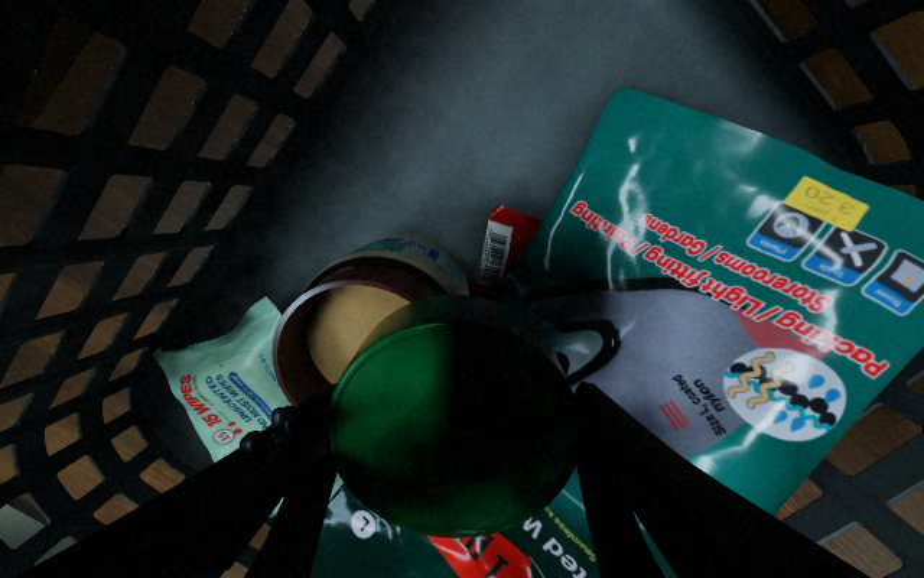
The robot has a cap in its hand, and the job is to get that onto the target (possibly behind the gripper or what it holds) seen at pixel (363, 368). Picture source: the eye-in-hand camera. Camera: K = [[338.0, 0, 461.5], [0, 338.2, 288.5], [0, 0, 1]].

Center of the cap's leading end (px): [455, 396]
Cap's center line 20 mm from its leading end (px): [453, 440]
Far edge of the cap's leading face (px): [425, 477]
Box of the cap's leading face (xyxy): [350, 295, 562, 481]
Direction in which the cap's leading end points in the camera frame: [0.02, -0.27, 0.96]
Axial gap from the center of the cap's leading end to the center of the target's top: 3.2 mm
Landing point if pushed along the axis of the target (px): [456, 390]
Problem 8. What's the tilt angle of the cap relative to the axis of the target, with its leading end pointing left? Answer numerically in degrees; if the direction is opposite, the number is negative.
0
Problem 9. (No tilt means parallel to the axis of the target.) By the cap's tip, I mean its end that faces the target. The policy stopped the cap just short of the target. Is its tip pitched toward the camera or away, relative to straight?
Its tip is pitched away from the camera.
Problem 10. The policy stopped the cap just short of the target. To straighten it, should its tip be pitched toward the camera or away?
Its tip should be pitched toward the camera.
